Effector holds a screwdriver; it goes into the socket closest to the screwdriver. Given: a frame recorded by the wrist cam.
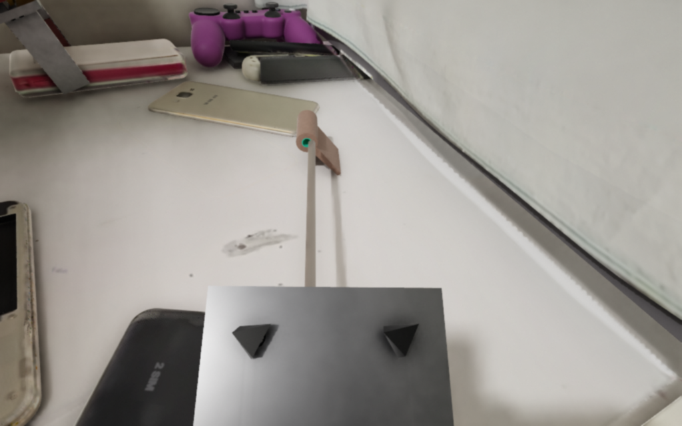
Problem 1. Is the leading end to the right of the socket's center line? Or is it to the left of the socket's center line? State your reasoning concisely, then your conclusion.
Leading end at (311, 139), socket at (306, 142)
Gap along the axis ≈ 10.0 mm
Pushed straight in, it lands at (311, 132)
Its miss has a component of 4.7 px right
Scale that way ≈ 1.39 px/mm
Offset = 4.7 / 1.39 = 3.4 mm
=> Right

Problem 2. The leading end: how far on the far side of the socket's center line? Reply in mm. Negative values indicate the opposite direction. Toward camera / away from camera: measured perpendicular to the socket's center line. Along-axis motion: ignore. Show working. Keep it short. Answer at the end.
Leading end at (311, 139), socket at (306, 142)
Gap along the axis ≈ 10.0 mm
Pushed straight in, it lands at (311, 132)
Its miss has a component of 10.1 px to the near side
Scale that way ≈ 1.24 px/mm
Offset = 10.1 / 1.24 = 8.1 mm
=> -8.1

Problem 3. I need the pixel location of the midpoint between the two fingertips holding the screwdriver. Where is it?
(309, 374)

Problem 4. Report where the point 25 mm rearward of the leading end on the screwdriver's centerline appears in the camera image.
(311, 158)

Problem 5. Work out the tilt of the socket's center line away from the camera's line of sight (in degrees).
29

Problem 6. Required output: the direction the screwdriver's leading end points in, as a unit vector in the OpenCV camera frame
[-0.05, -0.63, 0.77]

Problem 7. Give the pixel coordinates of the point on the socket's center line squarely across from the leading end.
(306, 149)
